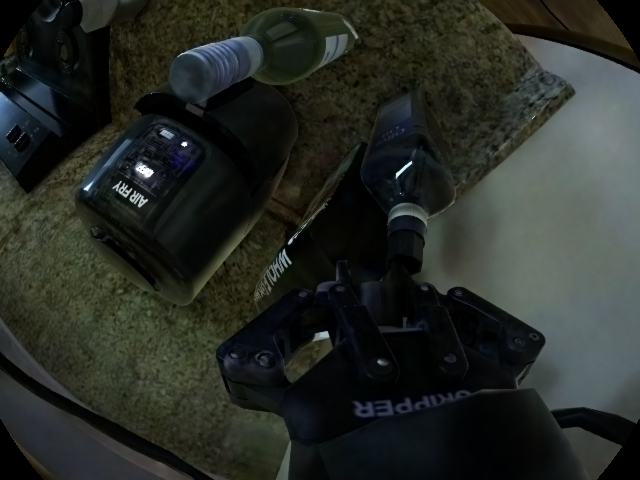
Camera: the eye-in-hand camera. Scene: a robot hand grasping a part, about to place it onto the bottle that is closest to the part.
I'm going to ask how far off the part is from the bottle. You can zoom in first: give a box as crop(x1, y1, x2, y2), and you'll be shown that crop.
crop(330, 180, 490, 340)
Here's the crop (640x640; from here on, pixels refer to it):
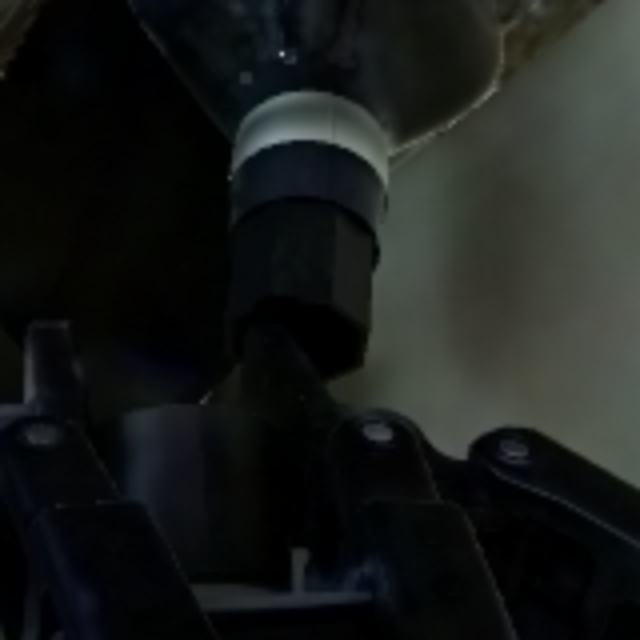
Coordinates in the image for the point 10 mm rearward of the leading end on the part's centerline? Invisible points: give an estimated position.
[179, 510]
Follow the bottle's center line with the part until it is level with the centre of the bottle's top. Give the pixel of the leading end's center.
[200, 312]
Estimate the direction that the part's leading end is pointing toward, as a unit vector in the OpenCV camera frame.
[0.04, -0.81, 0.59]
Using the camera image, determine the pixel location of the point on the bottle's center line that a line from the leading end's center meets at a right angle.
[280, 481]
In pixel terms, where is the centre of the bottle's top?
[295, 342]
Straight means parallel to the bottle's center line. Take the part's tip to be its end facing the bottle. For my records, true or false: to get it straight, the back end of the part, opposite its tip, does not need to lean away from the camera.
True
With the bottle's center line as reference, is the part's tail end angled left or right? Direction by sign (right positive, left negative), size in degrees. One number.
13
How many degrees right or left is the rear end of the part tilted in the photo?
13° right.
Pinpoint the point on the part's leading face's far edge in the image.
[171, 488]
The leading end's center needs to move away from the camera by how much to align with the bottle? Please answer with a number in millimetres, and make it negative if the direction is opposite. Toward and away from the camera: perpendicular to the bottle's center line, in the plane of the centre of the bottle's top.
5
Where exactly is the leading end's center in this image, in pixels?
[175, 449]
